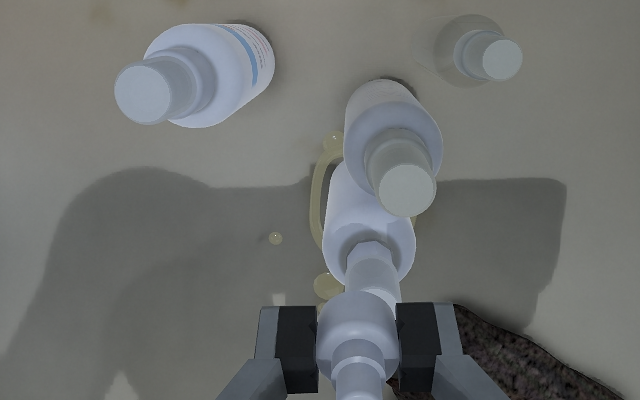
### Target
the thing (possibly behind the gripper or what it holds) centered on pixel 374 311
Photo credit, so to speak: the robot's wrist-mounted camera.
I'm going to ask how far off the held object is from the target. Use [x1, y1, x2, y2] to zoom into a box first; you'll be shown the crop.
[230, 180, 450, 400]
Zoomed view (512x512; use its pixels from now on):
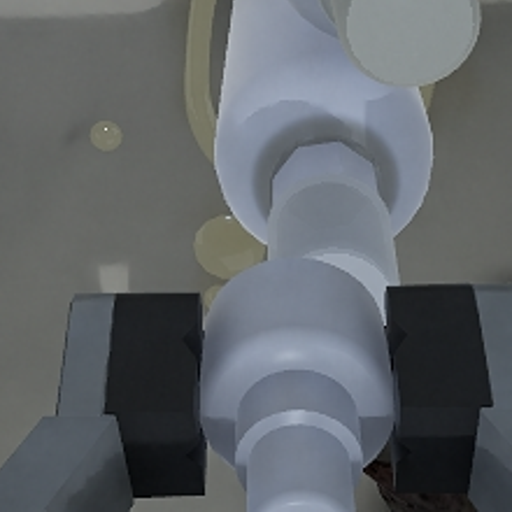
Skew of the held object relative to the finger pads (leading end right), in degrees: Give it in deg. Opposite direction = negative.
0
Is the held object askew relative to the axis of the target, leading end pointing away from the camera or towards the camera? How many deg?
towards, 3 degrees
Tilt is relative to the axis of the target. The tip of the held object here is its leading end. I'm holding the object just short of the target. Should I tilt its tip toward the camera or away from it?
Away from the camera.
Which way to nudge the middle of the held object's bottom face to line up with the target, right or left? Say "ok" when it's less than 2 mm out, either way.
right
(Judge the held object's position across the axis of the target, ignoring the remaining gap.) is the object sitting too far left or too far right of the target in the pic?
too far left
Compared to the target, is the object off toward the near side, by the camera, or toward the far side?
Toward the near side, 3.0 mm.
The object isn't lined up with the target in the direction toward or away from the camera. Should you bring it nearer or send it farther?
Farther
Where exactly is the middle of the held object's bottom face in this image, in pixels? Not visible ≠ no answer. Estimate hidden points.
(294,336)
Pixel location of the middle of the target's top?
(335,305)
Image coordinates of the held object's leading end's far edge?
(298,411)
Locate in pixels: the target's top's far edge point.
(337,360)
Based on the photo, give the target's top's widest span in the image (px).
126 px
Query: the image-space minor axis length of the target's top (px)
109 px
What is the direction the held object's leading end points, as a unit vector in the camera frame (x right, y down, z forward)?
[0.04, -0.36, 0.93]
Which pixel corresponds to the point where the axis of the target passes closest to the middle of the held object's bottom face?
(339,356)
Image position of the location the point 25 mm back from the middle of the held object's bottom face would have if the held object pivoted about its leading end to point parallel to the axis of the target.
(296,466)
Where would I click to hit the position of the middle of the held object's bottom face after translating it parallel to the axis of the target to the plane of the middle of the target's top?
(293,286)
